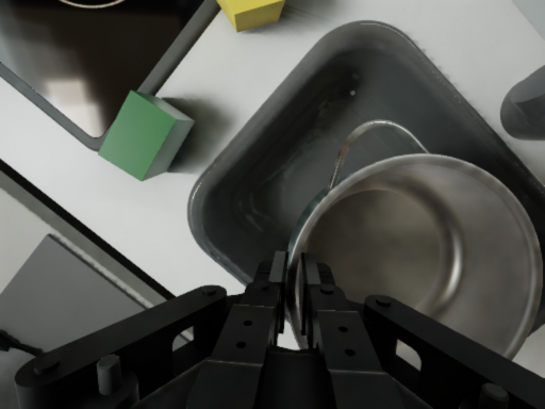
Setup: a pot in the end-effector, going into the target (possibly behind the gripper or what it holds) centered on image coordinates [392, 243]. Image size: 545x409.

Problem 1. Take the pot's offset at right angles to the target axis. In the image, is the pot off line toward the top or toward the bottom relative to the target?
Toward the bottom
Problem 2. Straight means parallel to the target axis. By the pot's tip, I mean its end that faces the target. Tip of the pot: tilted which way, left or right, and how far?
5° to the left
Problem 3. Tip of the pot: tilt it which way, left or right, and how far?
5° to the right
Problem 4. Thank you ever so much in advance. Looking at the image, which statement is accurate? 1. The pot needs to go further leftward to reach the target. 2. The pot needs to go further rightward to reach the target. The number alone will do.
2
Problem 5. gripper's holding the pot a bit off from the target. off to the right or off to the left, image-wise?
to the left
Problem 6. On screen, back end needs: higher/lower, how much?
Lower, 8°
